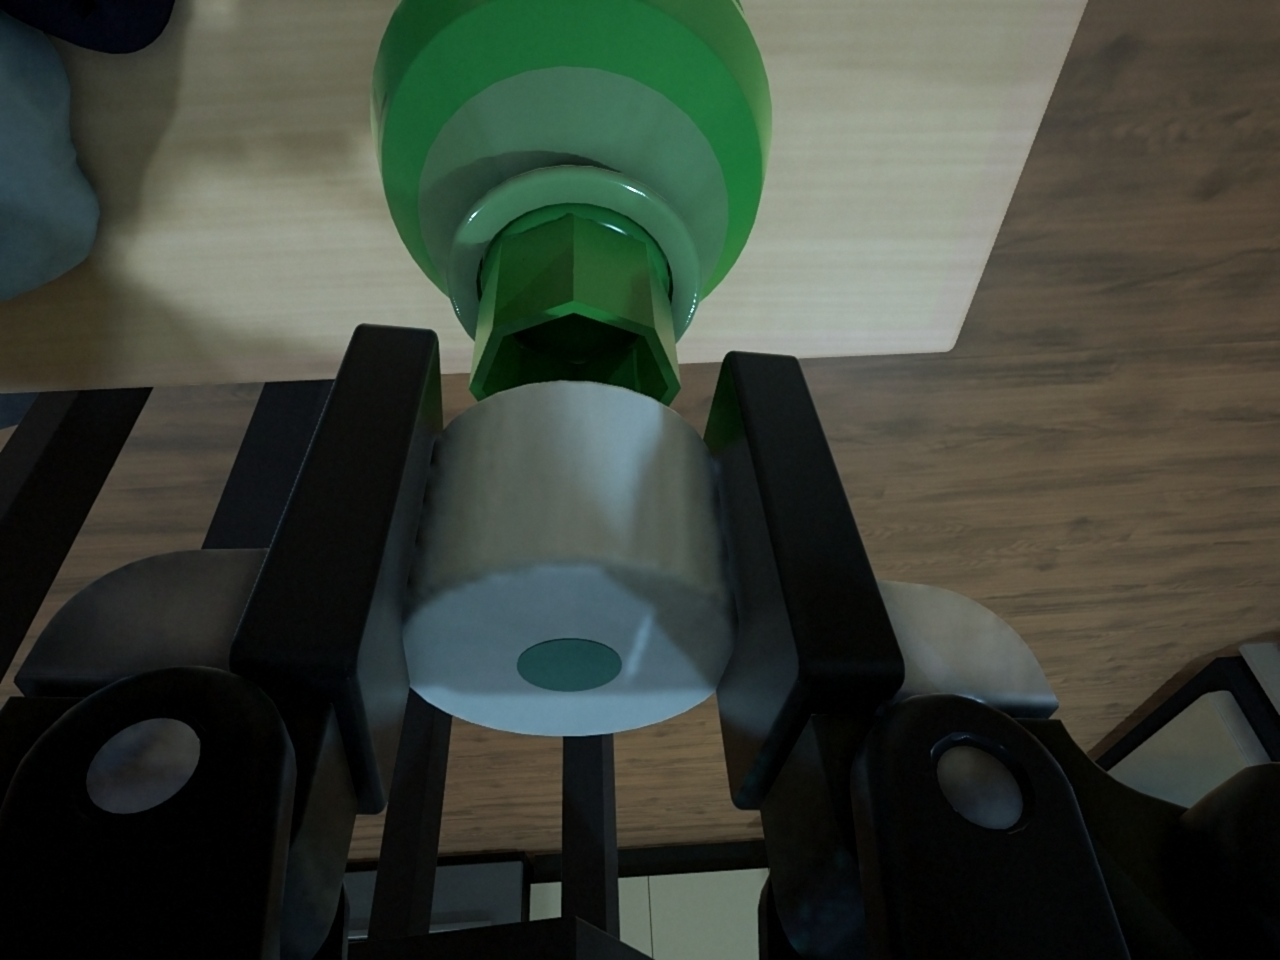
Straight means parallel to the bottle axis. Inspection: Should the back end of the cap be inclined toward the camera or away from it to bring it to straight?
The back end should be inclined 2.0° away from the camera.
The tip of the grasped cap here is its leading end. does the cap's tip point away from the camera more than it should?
yes
